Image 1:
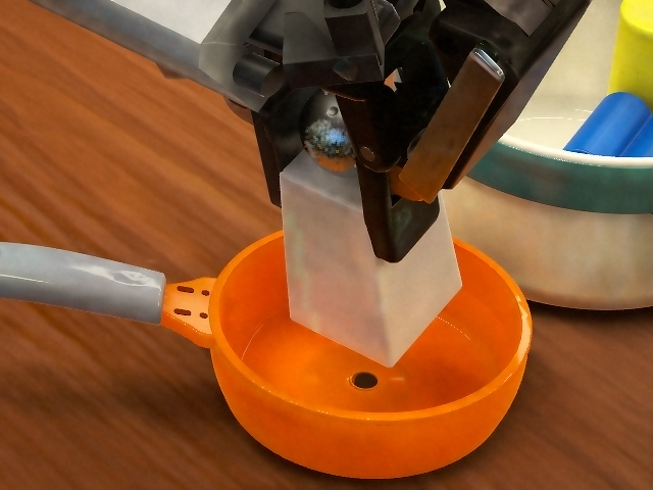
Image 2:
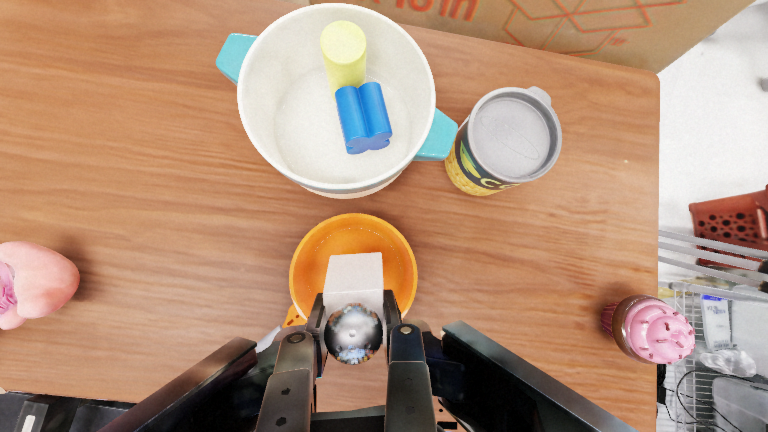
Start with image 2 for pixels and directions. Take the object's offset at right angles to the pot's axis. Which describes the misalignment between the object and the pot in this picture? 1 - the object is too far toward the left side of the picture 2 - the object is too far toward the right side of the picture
2
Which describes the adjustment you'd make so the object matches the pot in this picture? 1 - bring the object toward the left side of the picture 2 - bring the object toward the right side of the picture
1
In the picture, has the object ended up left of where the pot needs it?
No
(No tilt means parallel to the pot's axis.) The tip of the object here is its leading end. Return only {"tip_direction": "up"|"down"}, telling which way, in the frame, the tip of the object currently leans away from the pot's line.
{"tip_direction": "up"}
